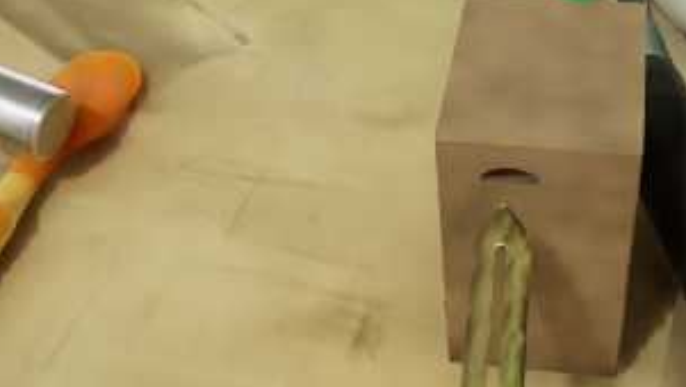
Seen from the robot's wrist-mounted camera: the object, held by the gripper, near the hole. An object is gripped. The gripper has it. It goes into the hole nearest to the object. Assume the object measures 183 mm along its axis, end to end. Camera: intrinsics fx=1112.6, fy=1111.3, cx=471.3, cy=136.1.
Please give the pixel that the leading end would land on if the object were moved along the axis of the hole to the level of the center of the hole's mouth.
(510, 166)
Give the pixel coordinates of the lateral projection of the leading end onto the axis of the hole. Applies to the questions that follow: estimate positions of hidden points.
(504, 214)
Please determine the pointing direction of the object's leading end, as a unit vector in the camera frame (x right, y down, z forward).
[0.08, -0.74, 0.67]
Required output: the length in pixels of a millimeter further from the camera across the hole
3.8
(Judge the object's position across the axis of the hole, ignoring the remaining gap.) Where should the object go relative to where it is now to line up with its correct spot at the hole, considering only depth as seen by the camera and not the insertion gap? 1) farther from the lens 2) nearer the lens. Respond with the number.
1
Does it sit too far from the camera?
No.
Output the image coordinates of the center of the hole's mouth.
(510, 175)
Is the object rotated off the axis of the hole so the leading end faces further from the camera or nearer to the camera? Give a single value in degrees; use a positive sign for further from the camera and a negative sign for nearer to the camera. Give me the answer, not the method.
-4
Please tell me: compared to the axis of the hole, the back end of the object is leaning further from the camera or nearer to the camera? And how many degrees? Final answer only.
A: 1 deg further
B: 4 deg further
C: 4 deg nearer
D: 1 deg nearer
B
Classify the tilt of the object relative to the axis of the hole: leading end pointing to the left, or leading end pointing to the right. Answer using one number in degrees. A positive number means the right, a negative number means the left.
-3
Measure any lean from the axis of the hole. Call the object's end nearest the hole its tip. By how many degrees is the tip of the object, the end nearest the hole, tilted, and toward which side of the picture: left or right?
3° to the left
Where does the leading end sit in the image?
(504, 205)
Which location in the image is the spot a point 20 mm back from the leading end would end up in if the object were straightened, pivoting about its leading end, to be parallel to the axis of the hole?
(491, 294)
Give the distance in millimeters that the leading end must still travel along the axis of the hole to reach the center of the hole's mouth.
9.6 mm
